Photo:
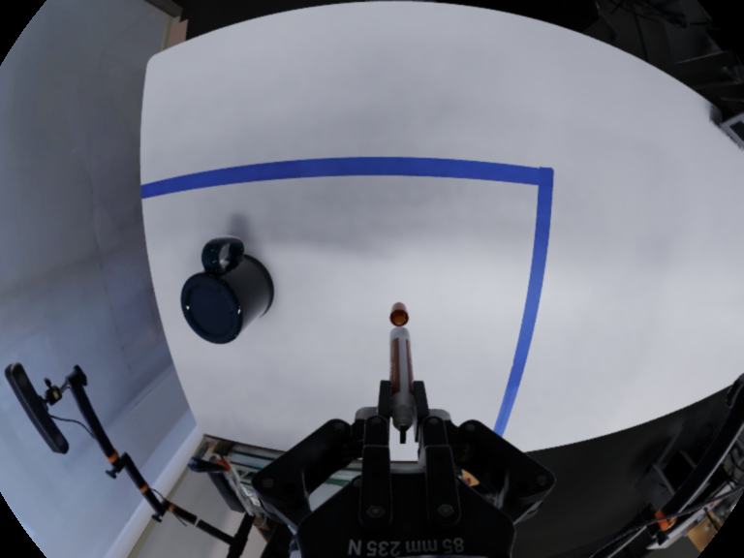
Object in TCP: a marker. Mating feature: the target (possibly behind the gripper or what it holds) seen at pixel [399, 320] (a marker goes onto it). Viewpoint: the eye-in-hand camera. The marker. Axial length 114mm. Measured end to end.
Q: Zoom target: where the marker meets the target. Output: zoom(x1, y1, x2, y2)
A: zoom(340, 300, 440, 400)
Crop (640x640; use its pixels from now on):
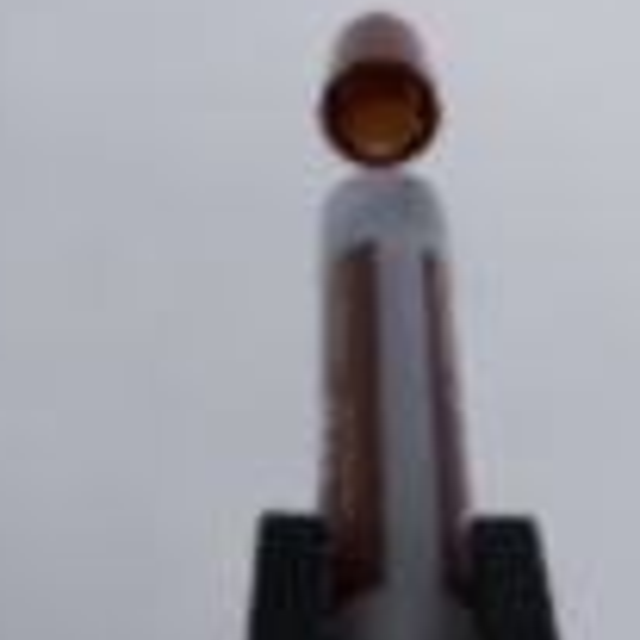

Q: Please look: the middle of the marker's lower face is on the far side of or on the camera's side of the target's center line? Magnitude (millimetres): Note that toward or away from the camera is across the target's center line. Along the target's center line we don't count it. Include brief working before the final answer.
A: Leading end at [383, 222], target at [380, 129]
Gap along the axis ≈ 23.1 mm
Pushed straight on, it lands at [380, 149]
Its miss has a component of 20.1 px away from the camera
Scale that way ≈ 6.18 px/mm
Offset = 20.1 / 6.18 = 3.3 mm
Answer: Far side, 3.3 mm

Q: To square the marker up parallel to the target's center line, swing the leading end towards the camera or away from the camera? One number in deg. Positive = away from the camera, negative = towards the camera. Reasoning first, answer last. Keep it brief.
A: Leading end at [383, 222]
50 mm back along its center line: [392, 455]
If it were straight, that would be at [388, 427]
The difference has a component of 28.3 px away from the camera
At about 7.26 px/mm, that's 28.3 / 7.26 = 3.9 mm
Its tail end leans asin(3.9 / 50) = 4° that way, so its leading end points towards the camera
Answer: 4
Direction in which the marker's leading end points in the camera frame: [0.06, -0.36, 0.93]
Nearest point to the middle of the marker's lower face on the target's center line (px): [382, 201]
